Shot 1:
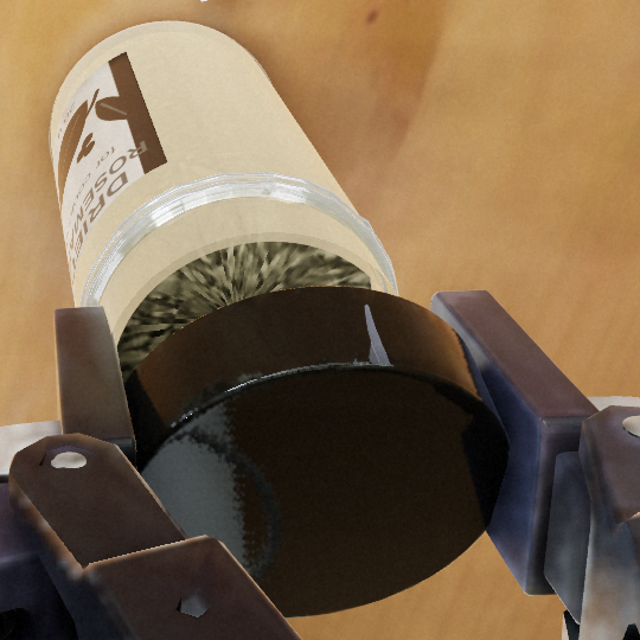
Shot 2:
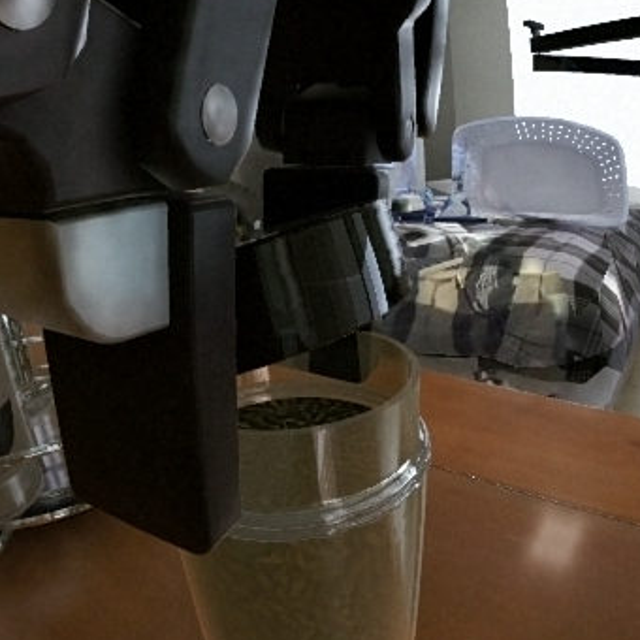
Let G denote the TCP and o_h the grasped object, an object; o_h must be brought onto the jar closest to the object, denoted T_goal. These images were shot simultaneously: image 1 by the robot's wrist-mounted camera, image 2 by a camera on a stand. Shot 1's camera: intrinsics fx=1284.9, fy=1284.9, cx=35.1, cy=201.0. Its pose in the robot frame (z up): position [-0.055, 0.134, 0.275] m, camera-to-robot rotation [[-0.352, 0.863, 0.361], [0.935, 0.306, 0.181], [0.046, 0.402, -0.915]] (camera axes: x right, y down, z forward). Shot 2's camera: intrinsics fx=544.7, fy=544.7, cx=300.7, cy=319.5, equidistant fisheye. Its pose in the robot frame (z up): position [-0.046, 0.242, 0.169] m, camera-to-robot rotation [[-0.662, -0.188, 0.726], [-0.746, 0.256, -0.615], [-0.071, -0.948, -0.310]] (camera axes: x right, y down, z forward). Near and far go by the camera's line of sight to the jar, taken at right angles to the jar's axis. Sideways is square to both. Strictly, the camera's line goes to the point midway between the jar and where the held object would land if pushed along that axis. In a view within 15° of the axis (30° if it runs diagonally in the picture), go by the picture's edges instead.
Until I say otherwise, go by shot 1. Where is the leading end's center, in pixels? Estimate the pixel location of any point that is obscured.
(292, 422)

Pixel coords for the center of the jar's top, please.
(258, 375)

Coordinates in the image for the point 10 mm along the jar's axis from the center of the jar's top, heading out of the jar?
(275, 419)

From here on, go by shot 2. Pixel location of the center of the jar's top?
(285, 368)

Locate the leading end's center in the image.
(257, 327)

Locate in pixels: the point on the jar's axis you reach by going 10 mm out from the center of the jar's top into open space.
(280, 303)

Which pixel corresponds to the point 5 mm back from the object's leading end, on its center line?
(246, 294)

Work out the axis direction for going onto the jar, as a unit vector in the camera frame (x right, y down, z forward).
[0.07, 0.95, 0.31]

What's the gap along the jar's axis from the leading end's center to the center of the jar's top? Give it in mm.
7.1 mm

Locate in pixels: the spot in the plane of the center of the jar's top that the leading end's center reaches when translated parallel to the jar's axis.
(262, 373)

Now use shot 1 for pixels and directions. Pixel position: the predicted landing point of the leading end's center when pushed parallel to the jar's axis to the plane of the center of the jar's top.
(279, 391)

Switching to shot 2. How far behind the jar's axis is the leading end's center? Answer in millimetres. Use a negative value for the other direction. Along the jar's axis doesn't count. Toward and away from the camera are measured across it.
-1.1

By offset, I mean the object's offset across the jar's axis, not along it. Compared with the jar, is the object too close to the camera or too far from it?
Too close

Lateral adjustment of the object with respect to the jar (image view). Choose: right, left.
Right

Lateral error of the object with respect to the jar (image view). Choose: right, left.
Left

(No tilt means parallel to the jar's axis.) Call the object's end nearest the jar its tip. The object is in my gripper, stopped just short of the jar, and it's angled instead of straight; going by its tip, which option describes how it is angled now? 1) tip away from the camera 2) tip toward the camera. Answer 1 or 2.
2

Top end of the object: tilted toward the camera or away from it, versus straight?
Away
